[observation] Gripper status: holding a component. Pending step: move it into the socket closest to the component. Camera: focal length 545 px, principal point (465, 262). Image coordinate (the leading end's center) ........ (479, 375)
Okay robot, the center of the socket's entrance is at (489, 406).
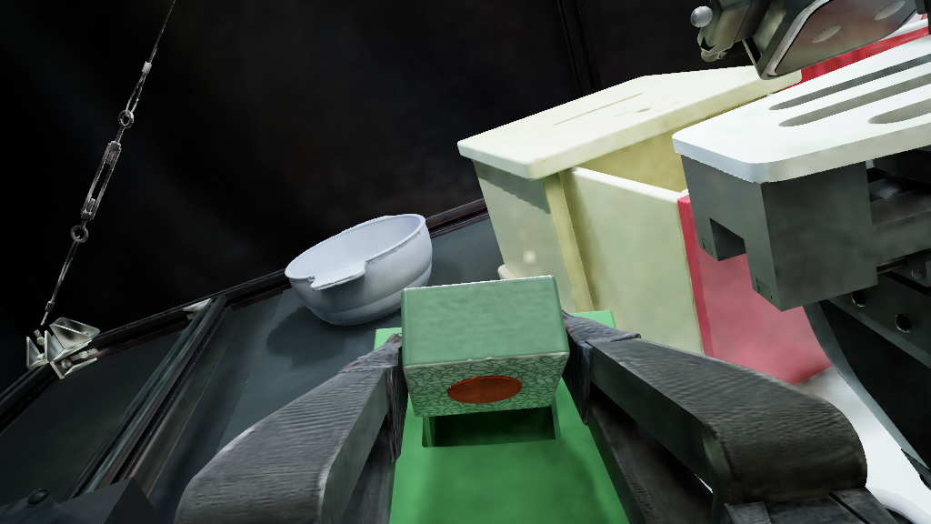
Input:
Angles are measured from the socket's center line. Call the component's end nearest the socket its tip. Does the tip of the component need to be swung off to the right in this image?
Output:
Yes.
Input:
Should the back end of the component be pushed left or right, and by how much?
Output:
Left, 3.6°
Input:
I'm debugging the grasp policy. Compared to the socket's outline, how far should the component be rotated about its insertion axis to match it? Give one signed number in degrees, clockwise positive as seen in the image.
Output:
2.9°
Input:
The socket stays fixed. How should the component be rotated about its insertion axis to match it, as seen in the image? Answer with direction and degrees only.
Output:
clockwise 2.9 degrees
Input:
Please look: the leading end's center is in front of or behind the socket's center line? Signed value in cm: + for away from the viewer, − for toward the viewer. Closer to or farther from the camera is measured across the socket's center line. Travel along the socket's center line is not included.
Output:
0.51
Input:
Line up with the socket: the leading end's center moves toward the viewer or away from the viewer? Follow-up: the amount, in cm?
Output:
toward, 0.51 cm
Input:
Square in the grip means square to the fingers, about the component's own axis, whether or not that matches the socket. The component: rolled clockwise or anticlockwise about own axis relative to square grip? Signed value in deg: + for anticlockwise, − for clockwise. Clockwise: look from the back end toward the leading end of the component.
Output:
-0.9
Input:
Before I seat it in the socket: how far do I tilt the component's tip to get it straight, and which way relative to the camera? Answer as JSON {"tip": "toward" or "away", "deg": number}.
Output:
{"tip": "toward", "deg": 11.9}
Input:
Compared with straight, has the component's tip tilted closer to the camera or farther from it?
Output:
Farther from the camera.
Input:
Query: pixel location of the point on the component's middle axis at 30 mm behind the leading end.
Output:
(479, 331)
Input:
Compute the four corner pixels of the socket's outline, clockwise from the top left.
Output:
(424, 376), (551, 367), (561, 439), (421, 449)
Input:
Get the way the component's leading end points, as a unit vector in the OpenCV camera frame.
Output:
[0.02, 0.52, 0.85]
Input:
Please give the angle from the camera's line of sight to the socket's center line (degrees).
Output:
28.3 degrees
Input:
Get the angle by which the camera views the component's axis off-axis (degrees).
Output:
19.8 degrees
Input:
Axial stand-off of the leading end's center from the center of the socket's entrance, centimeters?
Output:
0.93 cm
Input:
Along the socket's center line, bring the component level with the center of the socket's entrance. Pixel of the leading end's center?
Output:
(482, 391)
